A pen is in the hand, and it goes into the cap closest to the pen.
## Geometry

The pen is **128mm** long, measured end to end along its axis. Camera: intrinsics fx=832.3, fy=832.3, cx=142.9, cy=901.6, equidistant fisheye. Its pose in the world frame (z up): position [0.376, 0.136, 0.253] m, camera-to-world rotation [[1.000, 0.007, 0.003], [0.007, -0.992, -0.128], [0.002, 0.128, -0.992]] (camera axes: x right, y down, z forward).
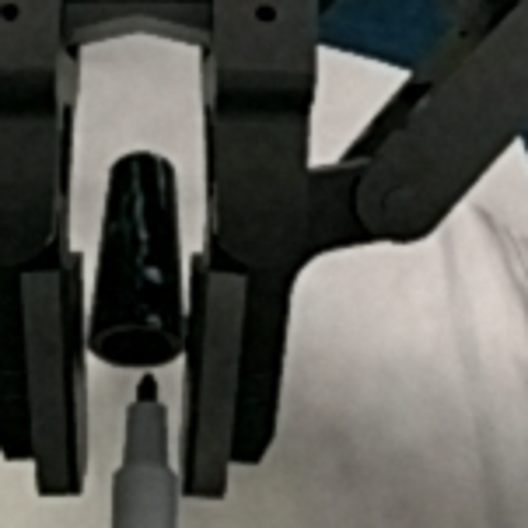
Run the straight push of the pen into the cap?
Not yet. Swing the pen's rear end 8.7° towards the camera, pivoting on its leading end. Shift the pen 2.1 mm left and 7.6 mm towards the camera. Then slide it straight in.

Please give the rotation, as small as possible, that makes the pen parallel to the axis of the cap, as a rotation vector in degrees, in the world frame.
[-9, 0, 0]

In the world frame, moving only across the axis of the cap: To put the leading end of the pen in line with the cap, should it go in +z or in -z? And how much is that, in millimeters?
7.6 mm +z

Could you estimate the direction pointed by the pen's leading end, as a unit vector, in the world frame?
[0.02, 0.99, 0.15]

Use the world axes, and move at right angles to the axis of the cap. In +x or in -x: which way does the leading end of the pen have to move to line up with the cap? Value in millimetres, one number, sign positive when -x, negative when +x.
2.0
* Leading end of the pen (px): (147, 373)
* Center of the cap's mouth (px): (136, 347)
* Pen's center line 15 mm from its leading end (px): (145, 451)
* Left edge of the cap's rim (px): (100, 346)
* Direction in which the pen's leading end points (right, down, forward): [0.02, -0.96, -0.28]
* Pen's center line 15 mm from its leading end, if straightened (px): (145, 447)
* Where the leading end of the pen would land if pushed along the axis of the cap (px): (148, 368)
